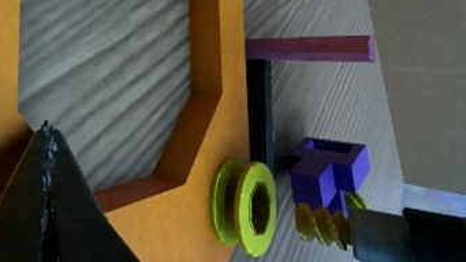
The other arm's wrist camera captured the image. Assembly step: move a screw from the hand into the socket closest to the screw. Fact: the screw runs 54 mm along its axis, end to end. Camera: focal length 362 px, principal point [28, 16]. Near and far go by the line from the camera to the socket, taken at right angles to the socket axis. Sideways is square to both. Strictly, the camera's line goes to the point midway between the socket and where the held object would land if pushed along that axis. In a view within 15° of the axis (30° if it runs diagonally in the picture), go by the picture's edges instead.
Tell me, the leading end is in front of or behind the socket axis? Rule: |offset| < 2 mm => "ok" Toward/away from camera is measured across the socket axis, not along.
In front
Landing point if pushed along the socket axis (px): [256, 207]
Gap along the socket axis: 12.7 mm
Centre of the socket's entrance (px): [261, 208]
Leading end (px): [296, 219]
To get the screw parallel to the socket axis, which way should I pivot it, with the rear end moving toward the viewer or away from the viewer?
Toward
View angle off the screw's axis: 85 deg
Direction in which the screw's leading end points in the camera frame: [-0.76, 0.08, 0.64]
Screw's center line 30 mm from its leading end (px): [419, 247]
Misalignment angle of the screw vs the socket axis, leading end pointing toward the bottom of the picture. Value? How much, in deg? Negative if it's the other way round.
5
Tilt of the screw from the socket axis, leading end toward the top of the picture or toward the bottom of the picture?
Down
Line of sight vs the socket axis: 70 deg
